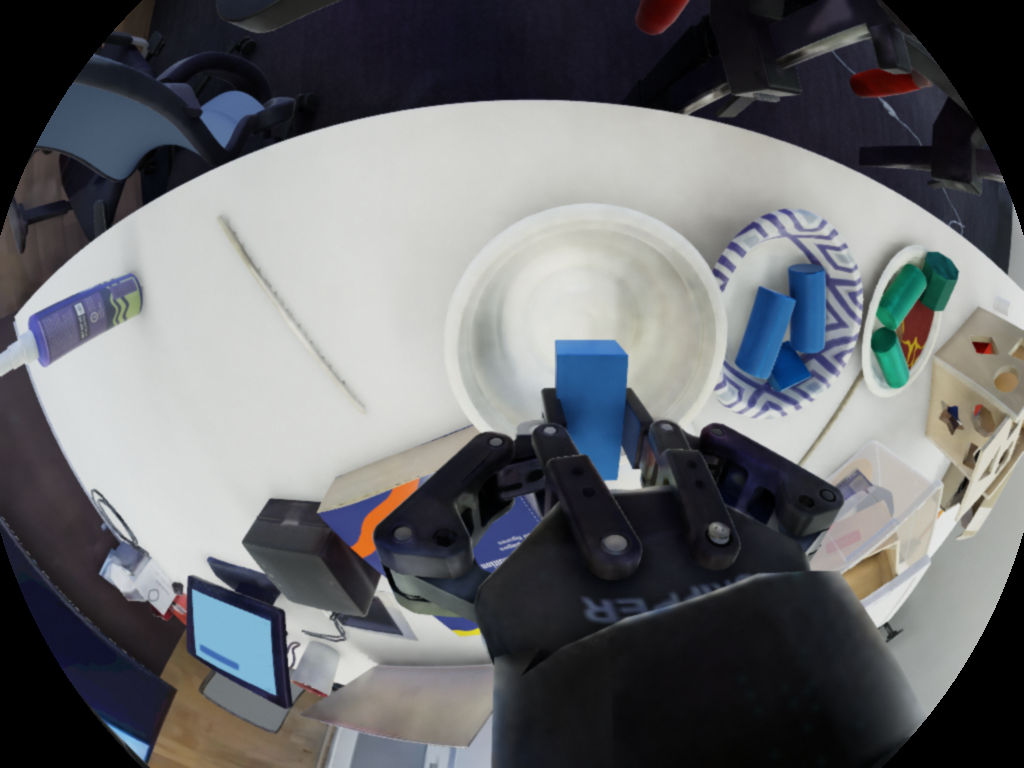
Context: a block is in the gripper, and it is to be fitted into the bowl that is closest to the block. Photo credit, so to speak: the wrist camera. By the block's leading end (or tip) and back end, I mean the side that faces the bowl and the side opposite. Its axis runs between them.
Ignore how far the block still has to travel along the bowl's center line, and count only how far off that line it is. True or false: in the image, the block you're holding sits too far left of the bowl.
True
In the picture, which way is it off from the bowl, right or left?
left
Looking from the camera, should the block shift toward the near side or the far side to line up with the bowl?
Near side
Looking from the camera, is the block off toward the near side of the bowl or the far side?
Far side
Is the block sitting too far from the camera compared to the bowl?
Yes
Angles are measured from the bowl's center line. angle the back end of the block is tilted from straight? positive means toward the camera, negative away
+8°
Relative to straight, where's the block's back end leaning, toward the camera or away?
It's leaning toward the camera.
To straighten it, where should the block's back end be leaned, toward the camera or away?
It should be leaned away from the camera.
